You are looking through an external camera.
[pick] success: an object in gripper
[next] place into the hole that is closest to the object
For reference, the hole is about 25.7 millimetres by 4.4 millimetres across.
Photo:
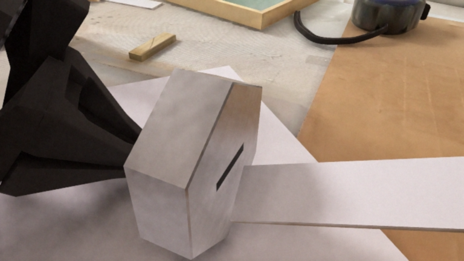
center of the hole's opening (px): (230, 165)
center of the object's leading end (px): (238, 192)
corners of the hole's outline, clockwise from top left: (243, 142), (243, 150), (216, 192), (216, 183)
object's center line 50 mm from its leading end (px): (381, 192)
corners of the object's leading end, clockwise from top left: (243, 165), (245, 168), (232, 222), (229, 219)
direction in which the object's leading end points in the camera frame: [-0.89, 0.09, 0.45]
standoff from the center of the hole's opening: 6.1 mm
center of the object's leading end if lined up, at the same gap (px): (245, 170)
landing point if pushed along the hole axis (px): (224, 187)
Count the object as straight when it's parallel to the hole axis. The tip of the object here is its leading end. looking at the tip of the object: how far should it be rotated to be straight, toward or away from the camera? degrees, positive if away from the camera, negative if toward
-13°
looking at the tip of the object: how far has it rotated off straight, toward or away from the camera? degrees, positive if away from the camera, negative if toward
+13°
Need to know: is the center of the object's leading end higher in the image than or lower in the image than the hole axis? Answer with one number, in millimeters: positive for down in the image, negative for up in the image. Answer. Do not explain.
8.9
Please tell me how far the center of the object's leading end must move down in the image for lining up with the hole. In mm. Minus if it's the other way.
-8.9
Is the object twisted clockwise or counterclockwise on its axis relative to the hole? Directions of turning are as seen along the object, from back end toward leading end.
counterclockwise
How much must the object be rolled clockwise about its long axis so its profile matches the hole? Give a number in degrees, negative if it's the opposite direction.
15
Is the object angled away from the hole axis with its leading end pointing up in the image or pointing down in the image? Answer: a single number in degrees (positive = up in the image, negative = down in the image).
-18
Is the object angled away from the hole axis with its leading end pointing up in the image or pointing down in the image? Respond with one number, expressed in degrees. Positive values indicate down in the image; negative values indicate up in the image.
18
